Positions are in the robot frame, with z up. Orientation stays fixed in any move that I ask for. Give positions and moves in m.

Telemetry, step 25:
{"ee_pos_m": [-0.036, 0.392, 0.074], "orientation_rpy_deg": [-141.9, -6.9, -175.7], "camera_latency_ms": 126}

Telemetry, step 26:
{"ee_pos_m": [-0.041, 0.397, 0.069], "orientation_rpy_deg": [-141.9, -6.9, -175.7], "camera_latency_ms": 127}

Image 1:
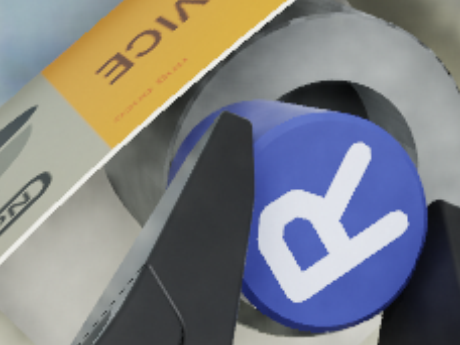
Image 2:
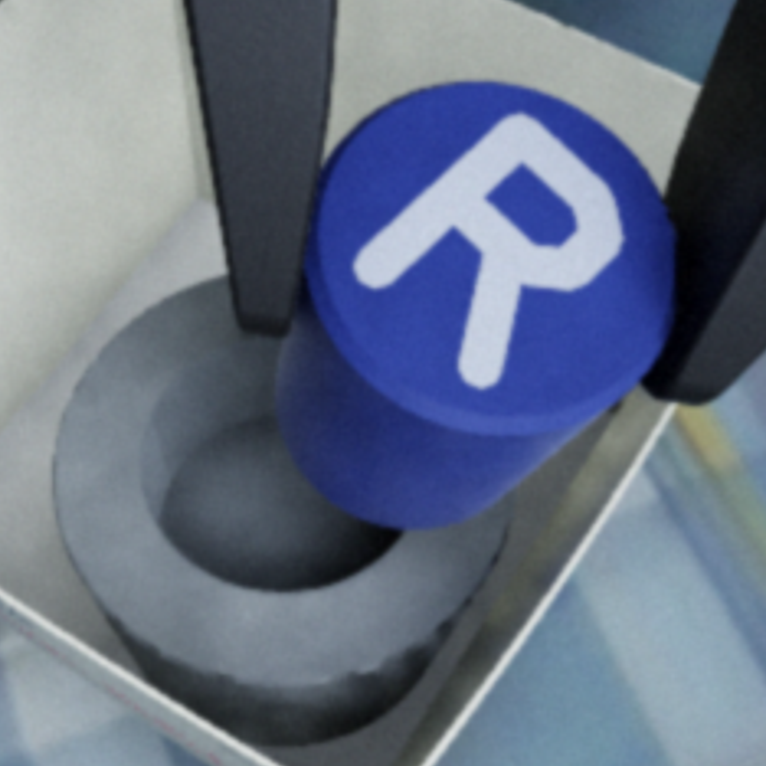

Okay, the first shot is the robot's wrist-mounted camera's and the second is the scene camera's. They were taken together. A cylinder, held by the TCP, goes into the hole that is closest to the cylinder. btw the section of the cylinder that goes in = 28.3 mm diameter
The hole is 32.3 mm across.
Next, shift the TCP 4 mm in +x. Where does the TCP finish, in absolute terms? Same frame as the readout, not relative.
[-0.037, 0.397, 0.069]
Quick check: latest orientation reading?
[-141.9, -6.9, -175.7]
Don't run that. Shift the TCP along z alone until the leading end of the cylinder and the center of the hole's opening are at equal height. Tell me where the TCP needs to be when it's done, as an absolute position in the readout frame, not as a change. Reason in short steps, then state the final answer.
Now at [-0.041, 0.397, 0.069]
Move by [0.000, 0.000, -0.006]
x: -0.041 + 0.000 = -0.041
y: 0.397 + 0.000 = 0.397
z: 0.069 - 0.006 = 0.063
Final answer: [-0.041, 0.397, 0.063]
